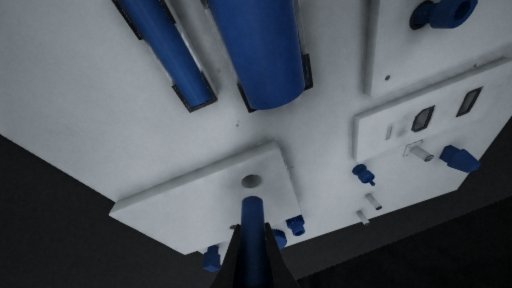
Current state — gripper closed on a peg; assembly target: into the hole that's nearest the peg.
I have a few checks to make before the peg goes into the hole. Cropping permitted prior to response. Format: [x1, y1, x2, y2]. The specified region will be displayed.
[140, 108, 320, 288]
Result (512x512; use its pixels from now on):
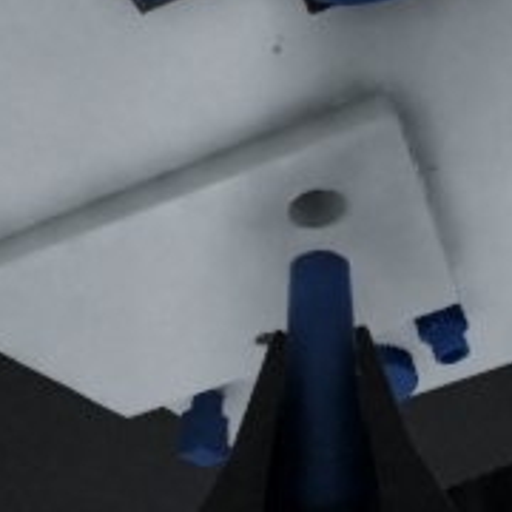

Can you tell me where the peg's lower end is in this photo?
(319, 268)

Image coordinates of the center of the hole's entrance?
(316, 209)

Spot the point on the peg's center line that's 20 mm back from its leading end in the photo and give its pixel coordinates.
(321, 345)

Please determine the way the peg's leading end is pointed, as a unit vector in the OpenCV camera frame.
[-0.04, -0.57, 0.82]

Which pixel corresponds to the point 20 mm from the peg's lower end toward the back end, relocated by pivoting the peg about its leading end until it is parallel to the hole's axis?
(332, 344)

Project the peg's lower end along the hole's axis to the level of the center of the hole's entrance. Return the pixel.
(310, 210)

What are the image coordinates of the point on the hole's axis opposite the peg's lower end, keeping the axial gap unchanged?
(327, 267)

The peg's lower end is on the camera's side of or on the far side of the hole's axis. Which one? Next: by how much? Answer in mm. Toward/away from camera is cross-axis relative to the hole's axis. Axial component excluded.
0.3 mm to the camera's side

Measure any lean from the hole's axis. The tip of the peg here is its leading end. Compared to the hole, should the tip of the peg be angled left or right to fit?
Left.
